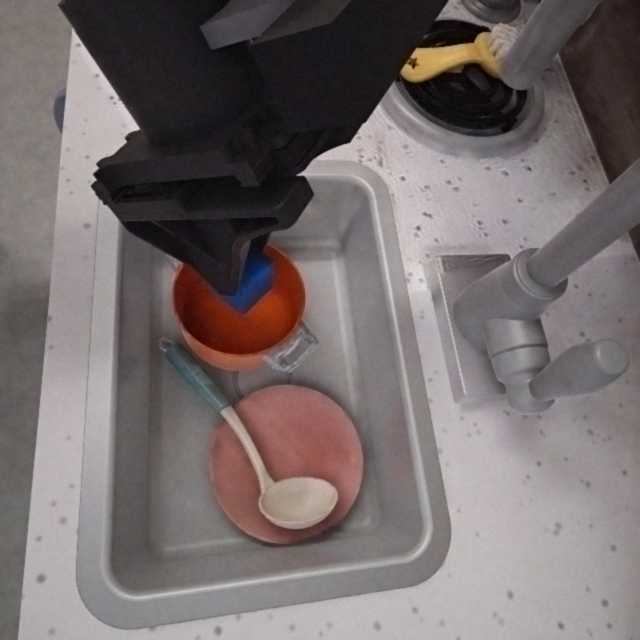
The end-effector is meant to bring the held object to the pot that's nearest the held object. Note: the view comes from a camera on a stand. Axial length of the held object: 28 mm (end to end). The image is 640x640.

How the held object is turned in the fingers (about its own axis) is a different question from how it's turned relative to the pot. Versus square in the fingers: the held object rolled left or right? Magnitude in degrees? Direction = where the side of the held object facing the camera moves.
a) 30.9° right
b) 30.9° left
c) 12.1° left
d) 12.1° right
c
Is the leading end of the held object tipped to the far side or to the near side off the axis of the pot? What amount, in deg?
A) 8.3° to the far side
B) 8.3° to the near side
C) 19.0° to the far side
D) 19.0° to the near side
B
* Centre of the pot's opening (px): [240, 293]
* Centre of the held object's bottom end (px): [241, 289]
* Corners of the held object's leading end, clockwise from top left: [208, 290], [239, 263], [273, 288], [243, 316]
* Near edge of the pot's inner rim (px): [238, 354]
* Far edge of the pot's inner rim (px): [241, 238]
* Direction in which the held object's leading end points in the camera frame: [-0.13, 0.51, 0.85]
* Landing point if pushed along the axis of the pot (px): [241, 295]
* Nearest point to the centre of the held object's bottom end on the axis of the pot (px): [240, 287]
